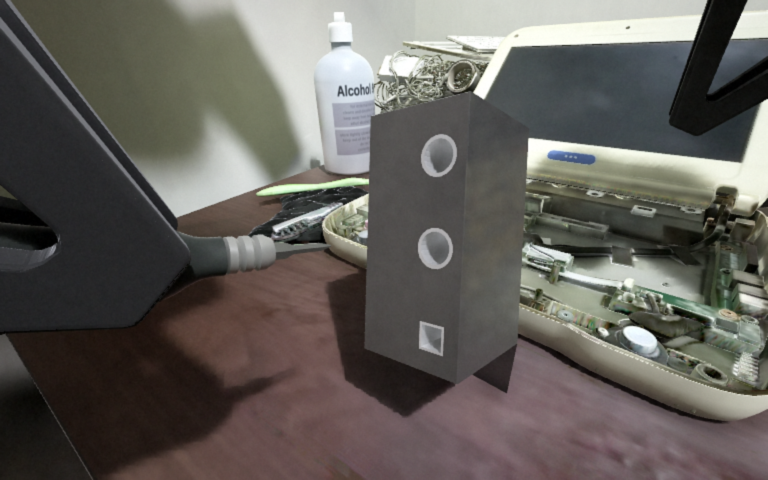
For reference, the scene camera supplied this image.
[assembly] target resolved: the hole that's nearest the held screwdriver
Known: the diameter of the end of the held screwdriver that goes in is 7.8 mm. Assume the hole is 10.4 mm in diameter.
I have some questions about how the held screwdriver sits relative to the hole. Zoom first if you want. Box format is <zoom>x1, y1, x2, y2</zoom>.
<zoom>130, 40, 450, 360</zoom>
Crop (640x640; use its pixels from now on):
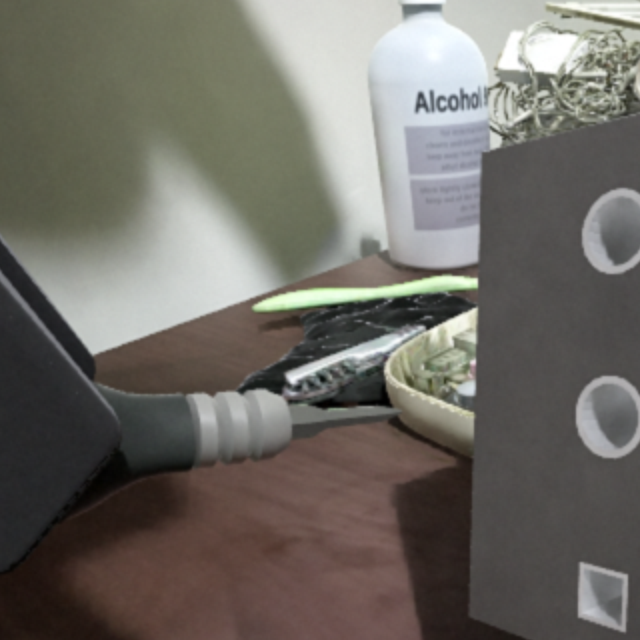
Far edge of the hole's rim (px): (581, 418)

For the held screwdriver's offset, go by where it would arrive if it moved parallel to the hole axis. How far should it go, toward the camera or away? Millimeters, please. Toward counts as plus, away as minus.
+7.6 mm
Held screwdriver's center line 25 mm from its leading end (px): (184, 432)
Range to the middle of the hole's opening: 10.7 cm
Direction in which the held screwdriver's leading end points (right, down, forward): [0.78, -0.07, 0.62]
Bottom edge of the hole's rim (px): (611, 450)

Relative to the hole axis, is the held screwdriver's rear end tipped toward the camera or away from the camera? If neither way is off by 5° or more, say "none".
Away
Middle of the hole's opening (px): (609, 417)
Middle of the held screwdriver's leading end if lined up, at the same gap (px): (443, 430)

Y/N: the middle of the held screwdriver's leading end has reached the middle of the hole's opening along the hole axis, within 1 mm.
No
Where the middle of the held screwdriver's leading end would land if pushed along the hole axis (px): (568, 403)
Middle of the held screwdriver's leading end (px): (400, 411)

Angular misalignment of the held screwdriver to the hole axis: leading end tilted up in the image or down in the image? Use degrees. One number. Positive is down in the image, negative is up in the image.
-2

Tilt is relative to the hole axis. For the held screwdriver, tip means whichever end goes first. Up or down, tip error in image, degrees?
Up 2°
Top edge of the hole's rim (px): (606, 383)
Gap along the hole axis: 35.0 mm
